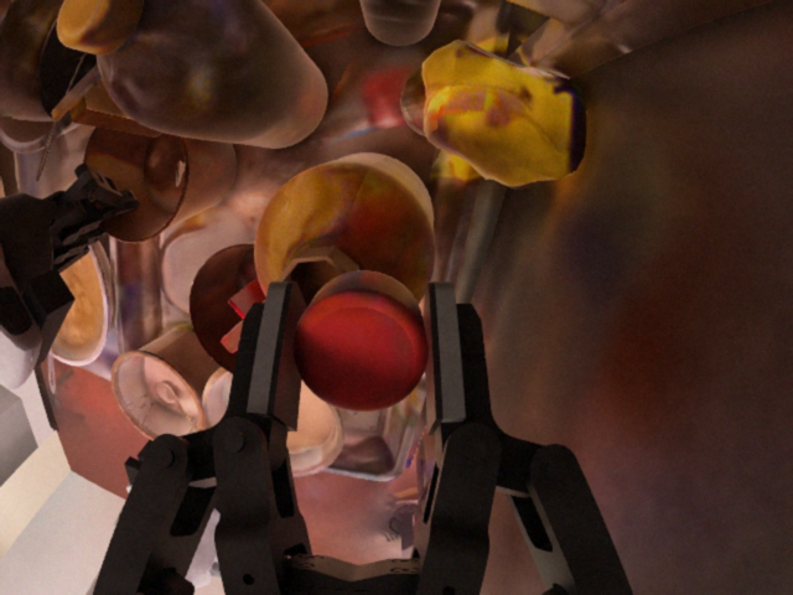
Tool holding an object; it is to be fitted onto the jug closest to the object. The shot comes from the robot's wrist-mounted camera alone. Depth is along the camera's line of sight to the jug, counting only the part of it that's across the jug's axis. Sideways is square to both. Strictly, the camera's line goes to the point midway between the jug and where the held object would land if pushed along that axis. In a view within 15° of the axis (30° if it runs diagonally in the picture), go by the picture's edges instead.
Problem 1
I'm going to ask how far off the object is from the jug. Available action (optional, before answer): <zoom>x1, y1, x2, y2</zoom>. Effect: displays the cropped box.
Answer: <zoom>240, 210, 560, 530</zoom>
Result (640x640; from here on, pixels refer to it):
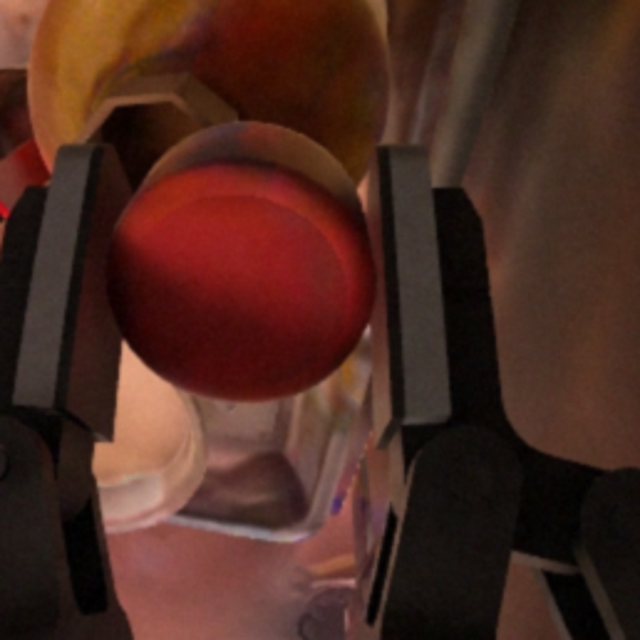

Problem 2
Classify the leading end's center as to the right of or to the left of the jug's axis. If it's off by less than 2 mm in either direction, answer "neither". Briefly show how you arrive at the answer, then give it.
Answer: Leading end at (249, 233), jug at (150, 175)
Gap along the axis ≈ 13.0 mm
Pushed straight on, it lands at (255, 202)
Its miss has a component of 107.5 px to the right
Scale that way ≈ 5.89 px/mm
Offset = 107.5 / 5.89 = 18.3 mm
Final answer: right
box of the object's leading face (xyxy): [135, 120, 365, 334]
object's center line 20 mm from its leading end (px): (239, 291)
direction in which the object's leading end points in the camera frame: [-0.02, -0.30, 0.95]
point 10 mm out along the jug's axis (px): (137, 196)
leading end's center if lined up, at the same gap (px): (133, 203)
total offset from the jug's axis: 18.4 mm
